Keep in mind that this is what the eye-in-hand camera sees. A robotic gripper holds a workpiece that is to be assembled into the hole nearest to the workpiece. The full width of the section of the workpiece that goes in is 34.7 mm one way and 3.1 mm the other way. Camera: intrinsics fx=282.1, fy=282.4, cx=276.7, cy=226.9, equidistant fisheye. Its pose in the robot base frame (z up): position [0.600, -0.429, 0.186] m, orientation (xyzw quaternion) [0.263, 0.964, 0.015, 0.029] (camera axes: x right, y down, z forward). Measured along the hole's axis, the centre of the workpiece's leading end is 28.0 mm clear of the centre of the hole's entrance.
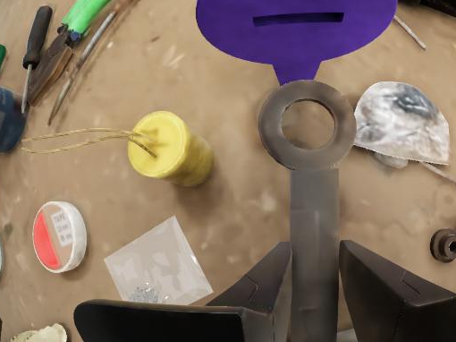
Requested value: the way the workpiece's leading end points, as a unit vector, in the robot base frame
[-0.50, -0.87, 0.00]

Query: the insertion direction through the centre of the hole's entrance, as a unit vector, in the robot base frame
[-0.44, -0.90, 0.00]

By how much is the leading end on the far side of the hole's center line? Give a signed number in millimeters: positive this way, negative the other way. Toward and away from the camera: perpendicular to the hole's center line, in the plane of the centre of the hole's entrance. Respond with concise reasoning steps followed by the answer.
Leading end at (306, 81), hole at (298, 18)
Gap along the axis ≈ 28.0 mm
Pushed straight in, it lands at (298, 29)
Its miss has a component of 11.4 px away from the camera
Scale that way ≈ 1.31 px/mm
Offset = 11.4 / 1.31 = 8.7 mm
Answer: +8.7

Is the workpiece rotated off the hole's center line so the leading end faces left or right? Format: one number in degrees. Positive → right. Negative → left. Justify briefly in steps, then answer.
Leading end at (306, 81)
50 mm back along its center line: (309, 199)
If it were straight, that would be at (318, 199)
The difference has a component of 9.1 px left
At about 2.58 px/mm, that's 9.1 / 2.58 = 3.5 mm
Its rear end leans asin(3.5 / 50) = 4° that way, so its leading end points right
Answer: +4

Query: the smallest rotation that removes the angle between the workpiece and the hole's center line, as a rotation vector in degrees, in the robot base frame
[0, 0, 4]

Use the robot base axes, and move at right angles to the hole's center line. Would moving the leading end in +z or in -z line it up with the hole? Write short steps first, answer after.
Move right ≈ 0.7 mm, along [-0.90, 0.43, 0.11]
Move away from the camera ≈ -8.7 mm, along [-0.10, 0.05, -0.99]
z: 0.7 × 0.11 + -8.7 × -0.99 = 8.7 mm
Answer: +z
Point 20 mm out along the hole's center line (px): (304, 54)
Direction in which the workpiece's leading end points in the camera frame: [-0.01, -1.00, -0.05]
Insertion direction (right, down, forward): [-0.08, -1.00, -0.04]
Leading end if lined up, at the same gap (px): (306, 71)
